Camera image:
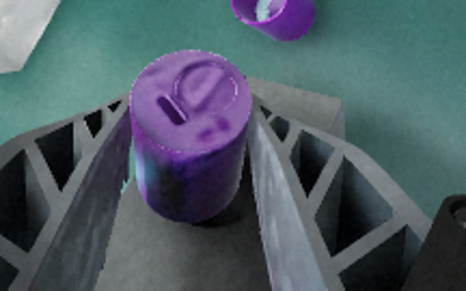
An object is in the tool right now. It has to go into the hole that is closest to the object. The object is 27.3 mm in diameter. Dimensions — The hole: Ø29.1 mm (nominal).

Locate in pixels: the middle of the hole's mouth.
(216, 173)
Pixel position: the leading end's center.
(189, 167)
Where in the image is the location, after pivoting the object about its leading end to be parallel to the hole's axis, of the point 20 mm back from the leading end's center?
(175, 111)
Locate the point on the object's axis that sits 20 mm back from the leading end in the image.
(190, 122)
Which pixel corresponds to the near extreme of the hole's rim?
(229, 225)
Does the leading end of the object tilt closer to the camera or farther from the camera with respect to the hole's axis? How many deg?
12° farther
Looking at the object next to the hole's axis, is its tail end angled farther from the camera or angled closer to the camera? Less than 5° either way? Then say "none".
closer
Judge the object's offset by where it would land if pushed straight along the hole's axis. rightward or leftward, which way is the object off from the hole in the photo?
leftward
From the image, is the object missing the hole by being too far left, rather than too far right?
Yes
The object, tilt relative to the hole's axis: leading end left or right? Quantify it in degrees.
9° left
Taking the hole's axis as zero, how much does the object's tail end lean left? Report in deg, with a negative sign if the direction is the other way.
-9
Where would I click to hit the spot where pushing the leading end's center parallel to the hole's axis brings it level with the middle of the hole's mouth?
(191, 177)
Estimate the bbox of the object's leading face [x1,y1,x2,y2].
[136, 121, 240, 223]
